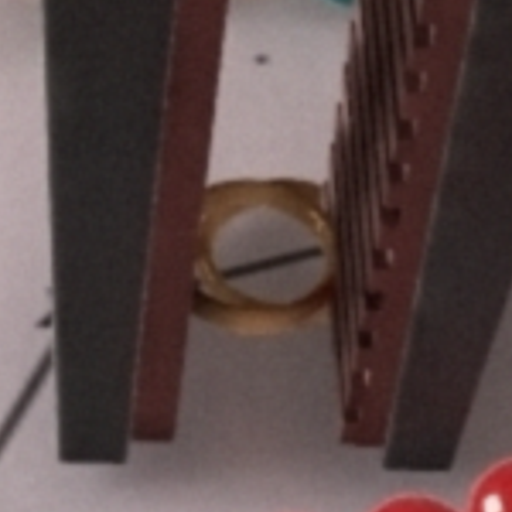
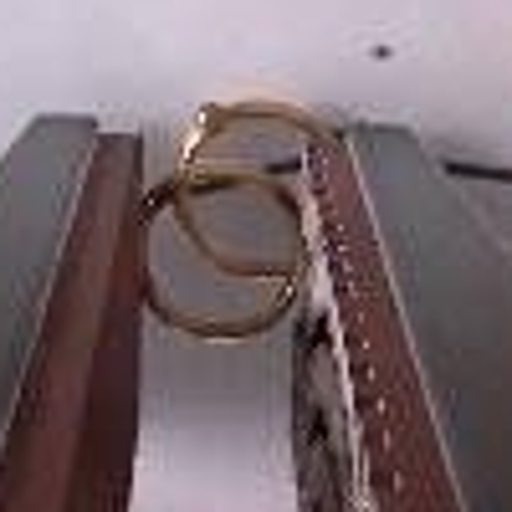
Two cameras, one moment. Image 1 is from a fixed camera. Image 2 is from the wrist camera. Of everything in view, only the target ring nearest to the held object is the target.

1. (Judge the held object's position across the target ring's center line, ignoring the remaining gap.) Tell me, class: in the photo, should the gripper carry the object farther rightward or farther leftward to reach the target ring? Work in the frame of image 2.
It should carry it farther rightward.
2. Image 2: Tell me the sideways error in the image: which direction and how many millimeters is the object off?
Left, 2 mm
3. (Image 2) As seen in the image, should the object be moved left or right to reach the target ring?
Right
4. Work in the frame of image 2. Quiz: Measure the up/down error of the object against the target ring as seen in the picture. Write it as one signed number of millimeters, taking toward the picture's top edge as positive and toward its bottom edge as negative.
-4 mm
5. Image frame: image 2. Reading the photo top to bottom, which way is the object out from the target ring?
Toward the bottom
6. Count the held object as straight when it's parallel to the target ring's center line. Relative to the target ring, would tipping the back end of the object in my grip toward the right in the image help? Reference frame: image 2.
No
